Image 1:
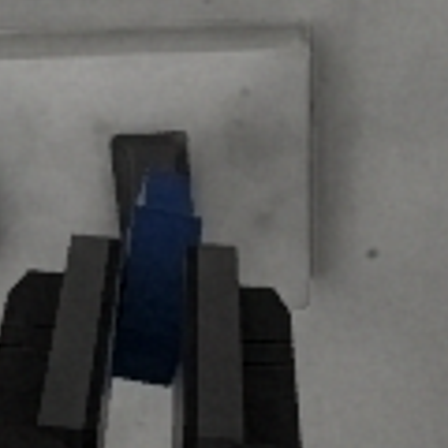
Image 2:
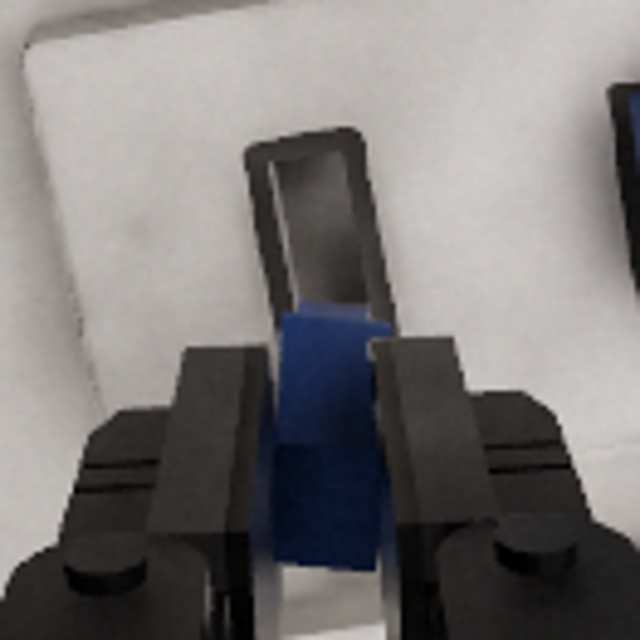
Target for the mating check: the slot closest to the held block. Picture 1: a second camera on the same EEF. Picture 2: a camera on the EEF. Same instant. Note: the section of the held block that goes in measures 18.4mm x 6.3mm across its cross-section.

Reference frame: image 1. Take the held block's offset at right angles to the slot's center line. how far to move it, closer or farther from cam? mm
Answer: farther, 8 mm

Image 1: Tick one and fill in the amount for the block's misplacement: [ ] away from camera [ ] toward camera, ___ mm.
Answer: Toward camera, 8 mm

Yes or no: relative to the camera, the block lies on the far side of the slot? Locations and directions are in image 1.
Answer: No

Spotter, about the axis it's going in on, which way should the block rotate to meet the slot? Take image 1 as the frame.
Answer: Counterclockwise

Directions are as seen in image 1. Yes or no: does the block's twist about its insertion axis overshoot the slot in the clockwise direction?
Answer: Yes

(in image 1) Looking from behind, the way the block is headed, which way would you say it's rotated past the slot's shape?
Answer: Clockwise.

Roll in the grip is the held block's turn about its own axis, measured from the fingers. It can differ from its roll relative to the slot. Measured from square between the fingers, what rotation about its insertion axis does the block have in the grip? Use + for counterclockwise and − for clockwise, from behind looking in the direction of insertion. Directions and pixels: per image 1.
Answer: -9°

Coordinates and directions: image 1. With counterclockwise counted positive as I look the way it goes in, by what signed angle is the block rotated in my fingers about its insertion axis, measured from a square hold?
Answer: -9°

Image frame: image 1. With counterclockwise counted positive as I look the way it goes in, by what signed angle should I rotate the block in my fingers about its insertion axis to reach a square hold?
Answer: 9°

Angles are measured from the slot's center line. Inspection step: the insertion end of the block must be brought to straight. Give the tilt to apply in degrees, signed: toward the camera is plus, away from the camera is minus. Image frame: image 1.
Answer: -5°

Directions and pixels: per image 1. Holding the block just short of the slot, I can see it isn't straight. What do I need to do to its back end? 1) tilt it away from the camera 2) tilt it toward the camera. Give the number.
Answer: 2
